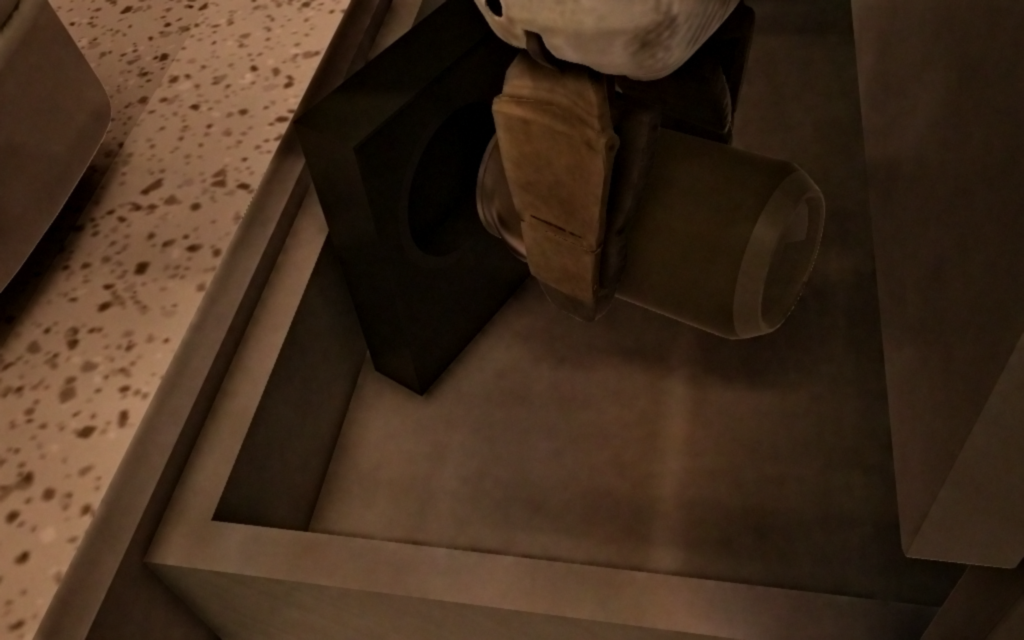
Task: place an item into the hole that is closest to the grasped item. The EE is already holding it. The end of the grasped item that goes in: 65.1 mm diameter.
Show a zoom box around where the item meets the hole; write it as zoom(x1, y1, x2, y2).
zoom(340, 0, 860, 520)
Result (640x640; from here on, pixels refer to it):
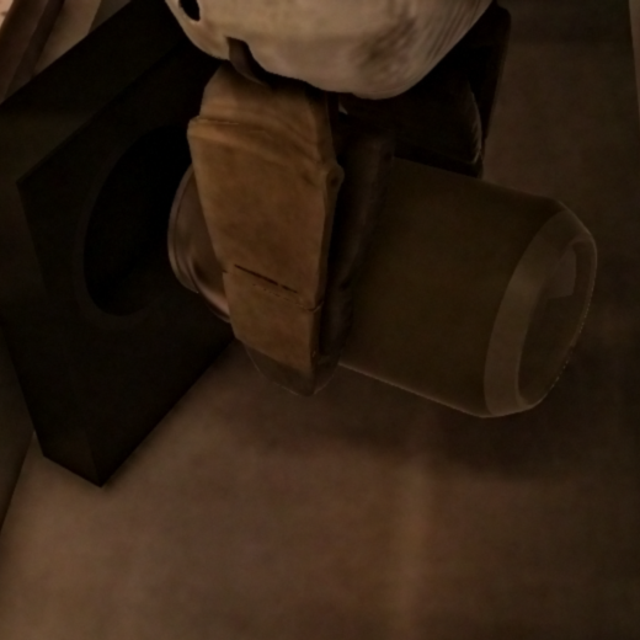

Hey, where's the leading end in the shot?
(217, 214)

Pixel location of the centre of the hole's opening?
(148, 223)

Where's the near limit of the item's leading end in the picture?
(173, 195)

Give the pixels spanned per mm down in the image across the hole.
2.9

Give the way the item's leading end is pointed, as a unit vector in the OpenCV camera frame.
[-0.79, -0.34, 0.51]

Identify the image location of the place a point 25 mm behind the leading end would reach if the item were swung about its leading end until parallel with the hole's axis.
(279, 238)

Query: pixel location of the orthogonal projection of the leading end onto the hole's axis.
(206, 247)

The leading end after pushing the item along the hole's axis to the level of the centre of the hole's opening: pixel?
(158, 190)

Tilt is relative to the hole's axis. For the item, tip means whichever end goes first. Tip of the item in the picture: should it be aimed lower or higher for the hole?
higher

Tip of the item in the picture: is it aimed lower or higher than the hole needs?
lower

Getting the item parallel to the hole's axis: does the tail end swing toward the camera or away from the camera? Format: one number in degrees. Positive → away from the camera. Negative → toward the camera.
5

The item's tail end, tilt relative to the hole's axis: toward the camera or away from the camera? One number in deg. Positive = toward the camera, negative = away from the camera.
5

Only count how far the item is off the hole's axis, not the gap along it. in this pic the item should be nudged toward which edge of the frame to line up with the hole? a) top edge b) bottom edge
b

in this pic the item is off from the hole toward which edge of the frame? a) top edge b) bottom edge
a

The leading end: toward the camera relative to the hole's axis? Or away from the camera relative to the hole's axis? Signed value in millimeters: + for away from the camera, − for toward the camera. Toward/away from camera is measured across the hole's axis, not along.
-1.9

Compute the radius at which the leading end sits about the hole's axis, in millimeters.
12.0
